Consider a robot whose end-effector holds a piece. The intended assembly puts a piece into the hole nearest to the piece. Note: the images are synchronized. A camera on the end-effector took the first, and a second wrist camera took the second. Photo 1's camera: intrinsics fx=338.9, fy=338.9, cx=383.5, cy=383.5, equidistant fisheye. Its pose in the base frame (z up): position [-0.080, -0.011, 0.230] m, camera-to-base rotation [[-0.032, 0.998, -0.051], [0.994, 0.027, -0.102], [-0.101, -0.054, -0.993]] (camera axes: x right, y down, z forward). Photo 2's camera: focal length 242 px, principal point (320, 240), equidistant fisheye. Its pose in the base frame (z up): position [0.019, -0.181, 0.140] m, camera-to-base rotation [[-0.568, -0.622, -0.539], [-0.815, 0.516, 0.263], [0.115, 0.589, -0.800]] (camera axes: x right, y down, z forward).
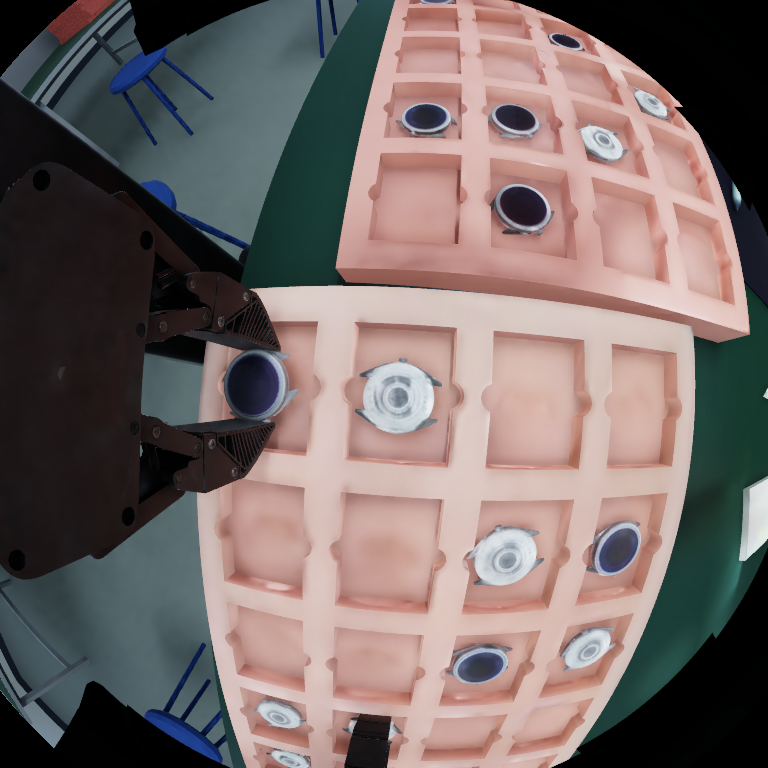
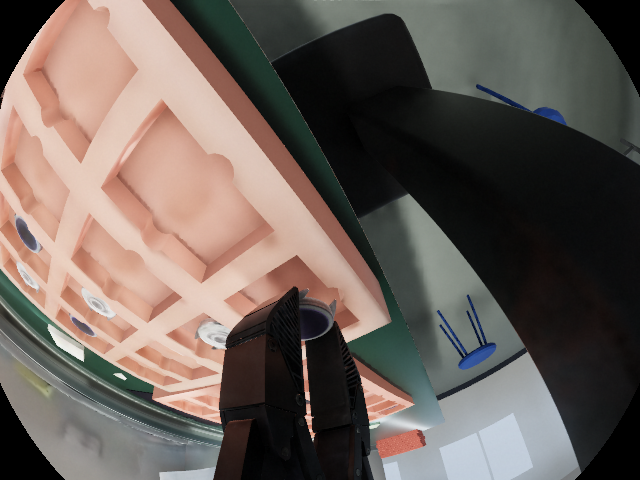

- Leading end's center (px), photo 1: (260, 385)
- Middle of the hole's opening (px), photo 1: (265, 386)
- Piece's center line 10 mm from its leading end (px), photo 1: (252, 385)
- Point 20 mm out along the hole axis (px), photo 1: (250, 384)
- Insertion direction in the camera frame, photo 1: [0.10, 0.05, 0.99]
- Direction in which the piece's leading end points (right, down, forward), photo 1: [0.10, 0.04, 0.99]
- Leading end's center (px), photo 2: (300, 313)
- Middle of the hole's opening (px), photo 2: (296, 313)
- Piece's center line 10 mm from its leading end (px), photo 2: (301, 325)
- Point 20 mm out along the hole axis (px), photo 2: (297, 338)
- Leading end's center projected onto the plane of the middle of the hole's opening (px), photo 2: (300, 311)
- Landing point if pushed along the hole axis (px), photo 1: (261, 385)

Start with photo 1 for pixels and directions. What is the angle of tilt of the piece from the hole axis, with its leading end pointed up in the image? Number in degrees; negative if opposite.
1

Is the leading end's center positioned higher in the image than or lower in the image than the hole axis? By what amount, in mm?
Higher, 0.1 mm

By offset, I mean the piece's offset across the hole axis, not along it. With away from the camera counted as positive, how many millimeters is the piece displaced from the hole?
3.1 mm

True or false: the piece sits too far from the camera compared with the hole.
True

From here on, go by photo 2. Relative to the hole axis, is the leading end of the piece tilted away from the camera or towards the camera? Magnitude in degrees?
Away, 1°

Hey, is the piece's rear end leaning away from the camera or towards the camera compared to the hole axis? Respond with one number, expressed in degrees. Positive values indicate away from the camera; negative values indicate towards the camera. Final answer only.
-1
